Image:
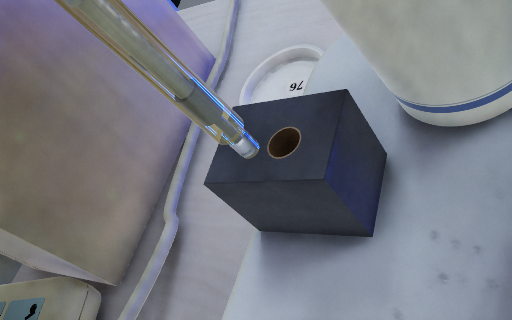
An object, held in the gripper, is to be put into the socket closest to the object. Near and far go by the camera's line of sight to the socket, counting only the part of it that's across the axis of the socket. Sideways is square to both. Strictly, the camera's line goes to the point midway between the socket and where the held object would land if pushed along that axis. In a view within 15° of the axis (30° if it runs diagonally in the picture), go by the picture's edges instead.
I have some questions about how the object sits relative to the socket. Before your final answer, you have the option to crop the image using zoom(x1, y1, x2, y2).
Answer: zoom(110, 70, 300, 260)
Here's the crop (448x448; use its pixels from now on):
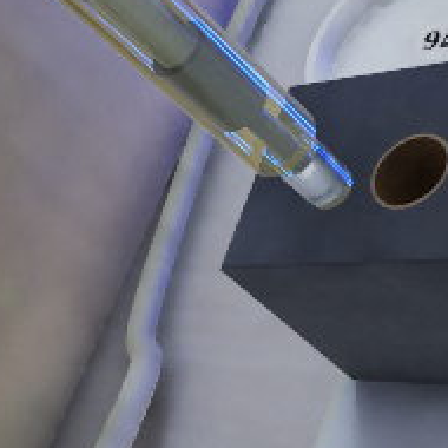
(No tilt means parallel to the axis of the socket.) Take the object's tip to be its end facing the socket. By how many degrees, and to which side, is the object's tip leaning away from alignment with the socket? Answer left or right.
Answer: 2 degrees, right
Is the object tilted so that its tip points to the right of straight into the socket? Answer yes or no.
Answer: yes
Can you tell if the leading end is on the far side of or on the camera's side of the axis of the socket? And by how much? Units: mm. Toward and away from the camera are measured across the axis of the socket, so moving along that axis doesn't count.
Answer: camera's side, 1.9 mm
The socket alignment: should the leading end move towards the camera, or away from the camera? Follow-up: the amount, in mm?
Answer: away, 1.9 mm
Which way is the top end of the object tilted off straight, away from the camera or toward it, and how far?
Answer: Toward the camera, 2 degrees
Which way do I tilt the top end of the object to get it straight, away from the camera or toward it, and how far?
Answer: Away from the camera, 2 degrees
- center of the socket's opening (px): (410, 170)
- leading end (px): (332, 189)
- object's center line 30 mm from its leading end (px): (181, 50)
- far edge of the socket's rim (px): (390, 151)
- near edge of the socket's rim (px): (430, 191)
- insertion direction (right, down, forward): [0.52, 0.53, 0.67]
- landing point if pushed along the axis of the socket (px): (366, 223)
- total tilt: 3°
